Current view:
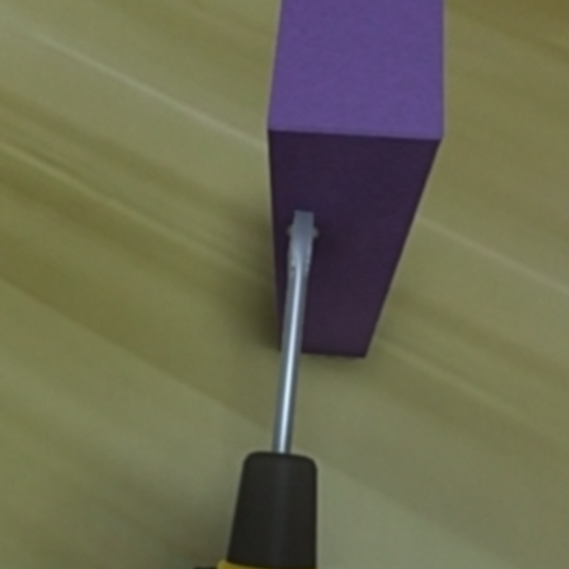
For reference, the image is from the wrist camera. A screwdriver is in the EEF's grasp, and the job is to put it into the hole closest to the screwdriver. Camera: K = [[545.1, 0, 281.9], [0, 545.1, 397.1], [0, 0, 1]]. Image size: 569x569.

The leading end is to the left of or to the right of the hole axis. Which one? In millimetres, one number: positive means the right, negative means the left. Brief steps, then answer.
Leading end at x=304, y=212, hole at x=302, y=231
Gap along the axis ≈ 0.7 mm
Pushed straight in, it lands at x=304, y=209
Its miss has a component of 0.2 px to the right
Scale that way ≈ 5.14 px/mm
Offset = 0.2 / 5.14 = 0.0 mm
Final answer: 0.0
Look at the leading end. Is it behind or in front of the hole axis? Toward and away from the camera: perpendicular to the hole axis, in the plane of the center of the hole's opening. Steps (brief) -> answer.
Leading end at x=304, y=212, hole at x=302, y=231
Gap along the axis ≈ 0.7 mm
Pushed straight in, it lands at x=304, y=209
Its miss has a component of 22.6 px toward the viewer
Scale that way ≈ 3.15 px/mm
Offset = 22.6 / 3.15 = 7.2 mm
Final answer: In front
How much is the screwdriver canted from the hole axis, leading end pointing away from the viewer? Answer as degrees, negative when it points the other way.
-8
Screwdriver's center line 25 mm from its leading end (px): x=291, y=340
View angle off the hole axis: 55°
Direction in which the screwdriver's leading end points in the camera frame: [0.10, -0.98, 0.16]
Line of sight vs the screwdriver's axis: 62°
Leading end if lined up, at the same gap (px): x=302, y=234
